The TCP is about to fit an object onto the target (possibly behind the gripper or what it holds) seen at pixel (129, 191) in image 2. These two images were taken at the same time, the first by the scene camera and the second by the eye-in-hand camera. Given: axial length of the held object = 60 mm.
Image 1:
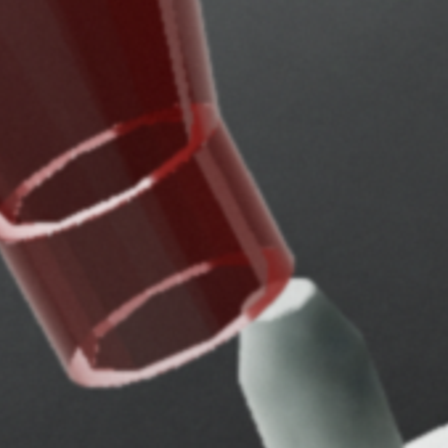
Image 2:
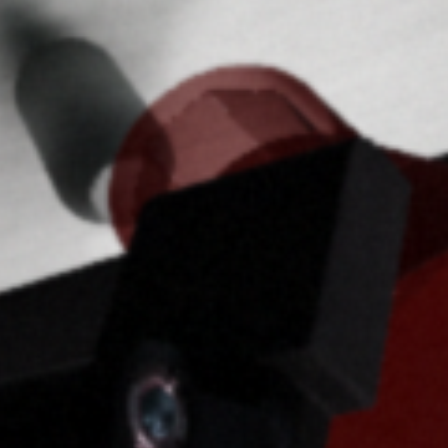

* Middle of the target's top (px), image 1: (277, 297)
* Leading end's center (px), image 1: (181, 317)
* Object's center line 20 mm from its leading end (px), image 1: (95, 157)
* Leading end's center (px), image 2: (226, 176)
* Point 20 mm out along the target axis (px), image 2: (171, 264)
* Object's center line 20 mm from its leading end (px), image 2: (300, 265)
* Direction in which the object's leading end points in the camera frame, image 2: [-0.44, -0.34, 0.83]
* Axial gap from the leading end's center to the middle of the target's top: 2.5 mm
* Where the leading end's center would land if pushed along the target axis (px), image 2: (220, 169)
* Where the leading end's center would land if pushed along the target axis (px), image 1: (189, 337)
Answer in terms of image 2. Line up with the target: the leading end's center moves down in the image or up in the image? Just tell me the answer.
Down
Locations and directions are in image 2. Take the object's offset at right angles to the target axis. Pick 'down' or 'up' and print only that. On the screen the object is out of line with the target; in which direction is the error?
up
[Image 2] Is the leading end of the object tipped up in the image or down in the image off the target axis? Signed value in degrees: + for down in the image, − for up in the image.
-7
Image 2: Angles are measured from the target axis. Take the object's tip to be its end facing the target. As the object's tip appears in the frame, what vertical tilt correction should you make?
Tip tilted down
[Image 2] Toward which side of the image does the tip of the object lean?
Left
